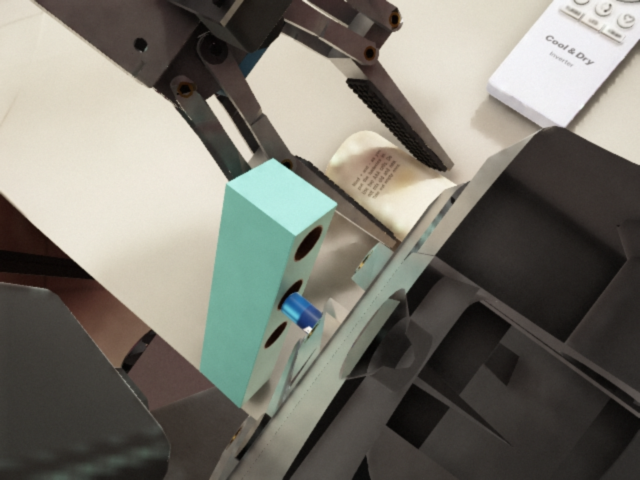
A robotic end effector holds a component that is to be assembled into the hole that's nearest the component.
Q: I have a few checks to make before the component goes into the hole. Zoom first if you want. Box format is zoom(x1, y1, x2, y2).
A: zoom(240, 260, 340, 360)
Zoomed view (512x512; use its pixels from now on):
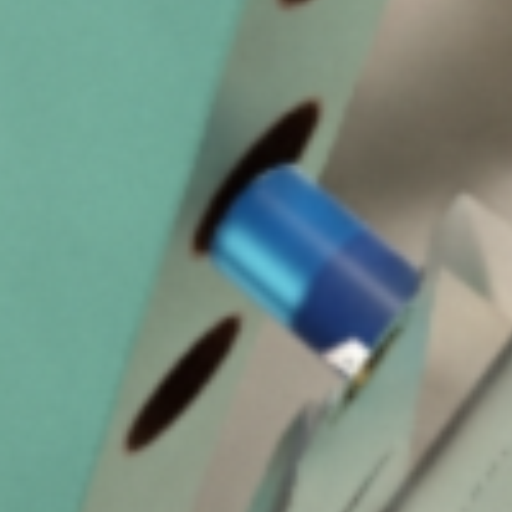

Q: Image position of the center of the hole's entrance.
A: (257, 178)

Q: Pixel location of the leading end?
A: (248, 211)

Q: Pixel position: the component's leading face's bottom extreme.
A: (207, 261)

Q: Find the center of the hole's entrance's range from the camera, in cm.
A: 19.4 cm

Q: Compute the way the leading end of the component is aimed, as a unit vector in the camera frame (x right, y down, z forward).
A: [-0.75, -0.56, 0.35]

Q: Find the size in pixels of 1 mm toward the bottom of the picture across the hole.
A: 12.0

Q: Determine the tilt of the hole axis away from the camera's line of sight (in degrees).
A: 76°

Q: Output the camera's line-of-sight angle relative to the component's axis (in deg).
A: 71°

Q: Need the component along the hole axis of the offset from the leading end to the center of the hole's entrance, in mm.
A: 3.0 mm

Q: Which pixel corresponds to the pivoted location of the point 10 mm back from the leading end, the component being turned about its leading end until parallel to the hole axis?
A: (343, 288)

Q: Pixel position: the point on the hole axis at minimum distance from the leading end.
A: (284, 199)

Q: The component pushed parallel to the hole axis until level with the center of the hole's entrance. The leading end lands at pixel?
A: (221, 188)

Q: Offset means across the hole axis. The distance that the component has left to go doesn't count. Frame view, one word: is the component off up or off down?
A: down

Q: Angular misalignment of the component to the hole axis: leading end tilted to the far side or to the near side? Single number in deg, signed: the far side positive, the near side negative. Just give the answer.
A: 5

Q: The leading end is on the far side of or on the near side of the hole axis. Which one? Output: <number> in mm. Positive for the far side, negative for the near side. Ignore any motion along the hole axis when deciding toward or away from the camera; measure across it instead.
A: -7.1

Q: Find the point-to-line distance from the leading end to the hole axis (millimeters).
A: 7.6 mm
